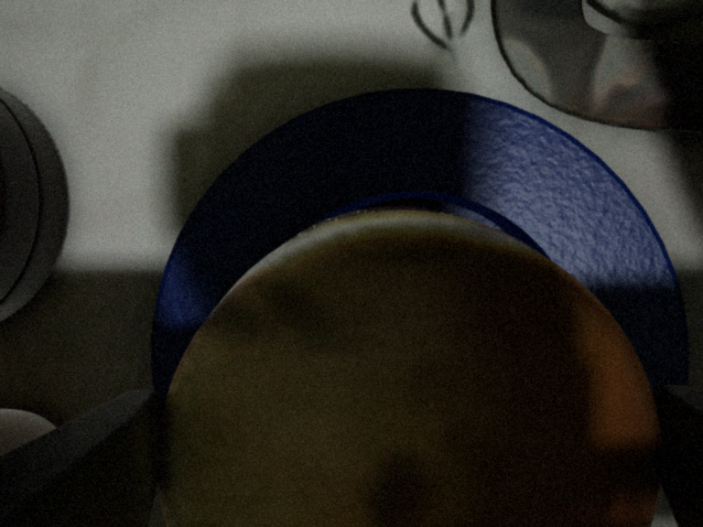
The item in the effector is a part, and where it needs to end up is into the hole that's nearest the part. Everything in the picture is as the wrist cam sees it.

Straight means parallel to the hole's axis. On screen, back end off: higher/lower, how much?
Lower, 9°
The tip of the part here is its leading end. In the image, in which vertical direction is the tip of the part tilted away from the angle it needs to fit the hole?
Up
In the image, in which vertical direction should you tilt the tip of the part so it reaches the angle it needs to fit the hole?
Down
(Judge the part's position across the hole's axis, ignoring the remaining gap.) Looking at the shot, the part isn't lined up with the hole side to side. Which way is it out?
Left
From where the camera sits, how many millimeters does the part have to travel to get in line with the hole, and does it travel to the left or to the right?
3.7 mm, to the right
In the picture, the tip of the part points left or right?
left
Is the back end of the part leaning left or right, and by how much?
Right, 4°
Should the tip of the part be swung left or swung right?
It should be swung right.
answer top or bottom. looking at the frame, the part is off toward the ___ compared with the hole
bottom
